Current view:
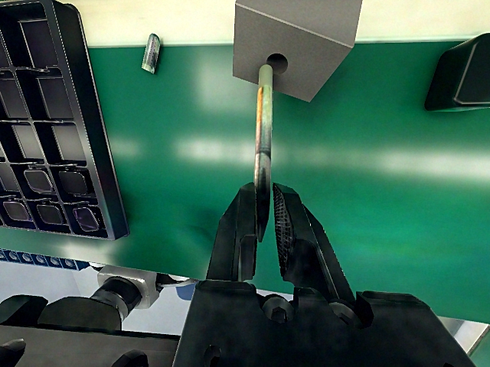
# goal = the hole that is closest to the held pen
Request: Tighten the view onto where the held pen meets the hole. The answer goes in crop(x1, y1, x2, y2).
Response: crop(220, 20, 320, 120)
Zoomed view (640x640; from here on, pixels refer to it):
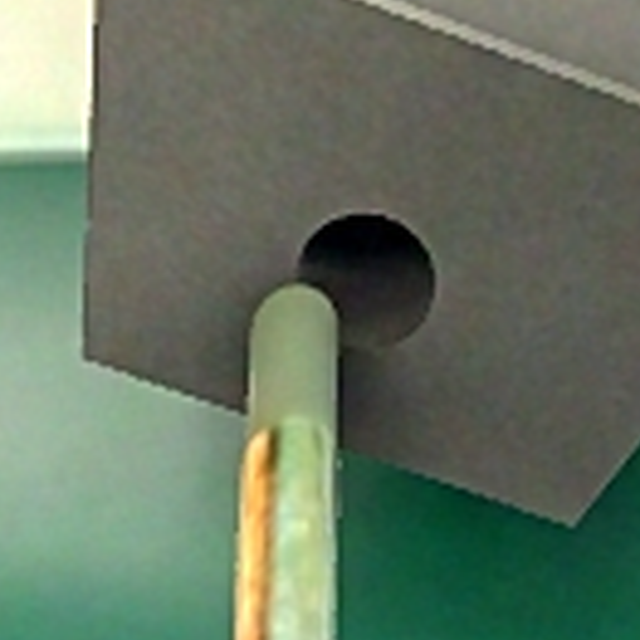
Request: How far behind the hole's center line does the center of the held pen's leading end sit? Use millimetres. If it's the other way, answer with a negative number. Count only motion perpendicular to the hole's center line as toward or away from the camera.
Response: 4.1
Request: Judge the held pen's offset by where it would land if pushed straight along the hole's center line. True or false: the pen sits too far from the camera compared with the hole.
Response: True
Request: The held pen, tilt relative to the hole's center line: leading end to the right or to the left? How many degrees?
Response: 13 deg left
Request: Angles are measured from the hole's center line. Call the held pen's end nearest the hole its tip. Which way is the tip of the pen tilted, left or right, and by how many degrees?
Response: Left, 13 degrees
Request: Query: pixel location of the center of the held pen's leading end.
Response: (295, 318)
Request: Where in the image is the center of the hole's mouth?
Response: (364, 286)
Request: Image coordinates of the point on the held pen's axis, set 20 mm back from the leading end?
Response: (289, 477)
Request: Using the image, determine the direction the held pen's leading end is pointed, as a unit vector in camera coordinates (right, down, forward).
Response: [0.05, -0.99, 0.15]
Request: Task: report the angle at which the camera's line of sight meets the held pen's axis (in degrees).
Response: 45
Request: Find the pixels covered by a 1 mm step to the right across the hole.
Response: 9.1
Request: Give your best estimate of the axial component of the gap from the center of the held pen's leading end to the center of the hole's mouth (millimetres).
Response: 2.4
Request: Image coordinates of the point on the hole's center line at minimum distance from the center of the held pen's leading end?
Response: (359, 304)
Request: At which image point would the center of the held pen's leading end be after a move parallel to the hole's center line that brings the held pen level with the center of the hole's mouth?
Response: (300, 300)
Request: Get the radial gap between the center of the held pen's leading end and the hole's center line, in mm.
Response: 7.6
